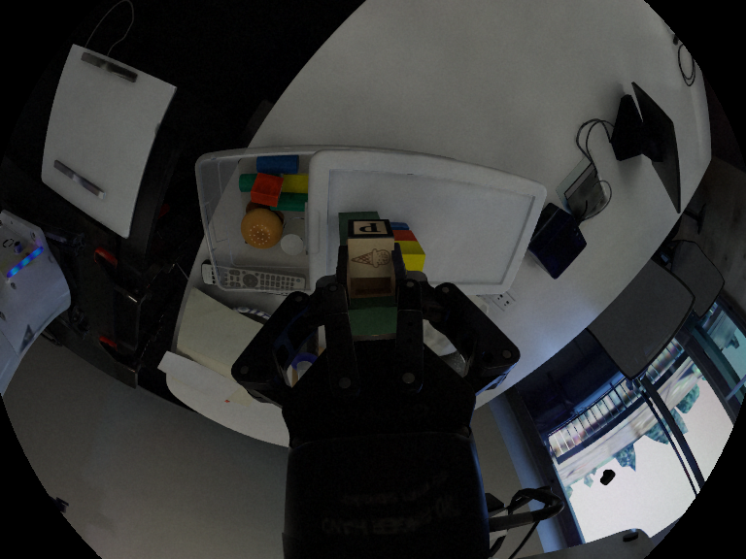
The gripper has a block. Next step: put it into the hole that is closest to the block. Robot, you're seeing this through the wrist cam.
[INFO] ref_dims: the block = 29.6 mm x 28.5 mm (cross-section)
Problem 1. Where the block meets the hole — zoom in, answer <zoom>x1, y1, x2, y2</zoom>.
<zoom>310, 220, 410, 320</zoom>
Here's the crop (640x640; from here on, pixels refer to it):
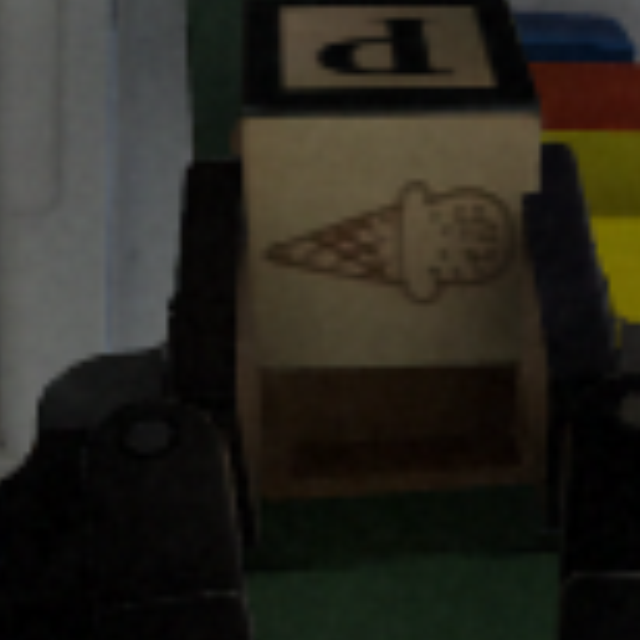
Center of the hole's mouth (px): (414, 390)
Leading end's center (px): (381, 297)
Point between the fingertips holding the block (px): (382, 224)
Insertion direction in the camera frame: [-0.02, 0.82, 0.58]
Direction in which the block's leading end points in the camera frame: [-0.02, 0.81, 0.58]
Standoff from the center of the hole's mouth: 13 mm
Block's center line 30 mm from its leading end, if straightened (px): (385, 52)
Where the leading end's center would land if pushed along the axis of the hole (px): (380, 390)
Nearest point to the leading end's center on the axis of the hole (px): (417, 296)
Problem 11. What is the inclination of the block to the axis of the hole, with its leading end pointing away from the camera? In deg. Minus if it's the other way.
+0.4
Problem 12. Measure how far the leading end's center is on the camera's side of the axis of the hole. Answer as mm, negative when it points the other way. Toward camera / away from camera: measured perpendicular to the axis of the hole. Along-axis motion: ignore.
0
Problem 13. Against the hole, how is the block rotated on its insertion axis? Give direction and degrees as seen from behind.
Clockwise 3.7°
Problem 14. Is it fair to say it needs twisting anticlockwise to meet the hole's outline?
Yes
